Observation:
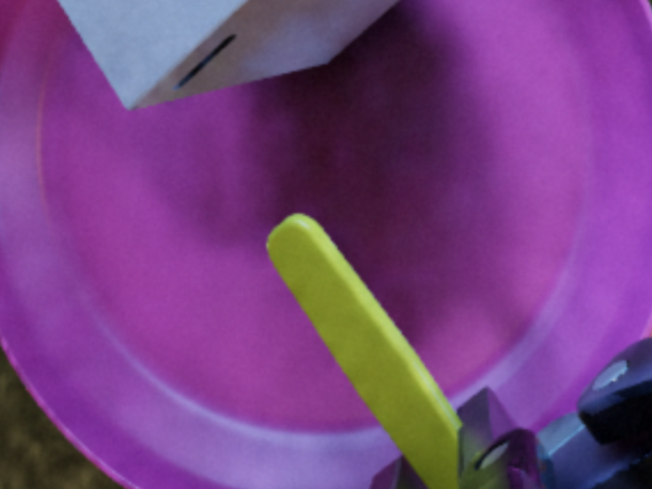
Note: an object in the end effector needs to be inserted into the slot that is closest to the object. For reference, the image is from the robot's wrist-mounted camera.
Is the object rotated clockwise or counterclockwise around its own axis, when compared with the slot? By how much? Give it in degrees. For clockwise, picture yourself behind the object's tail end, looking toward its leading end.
23° counterclockwise

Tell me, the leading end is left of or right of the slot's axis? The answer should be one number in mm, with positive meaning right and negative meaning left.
-5
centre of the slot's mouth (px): (204, 62)
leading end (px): (280, 223)
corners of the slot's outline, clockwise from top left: (170, 90), (229, 35), (238, 34), (180, 88)
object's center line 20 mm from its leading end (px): (352, 325)
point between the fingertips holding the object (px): (472, 488)
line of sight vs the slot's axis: 76°
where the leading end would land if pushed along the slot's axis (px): (184, 79)
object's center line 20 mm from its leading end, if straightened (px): (350, 327)
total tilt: 4°
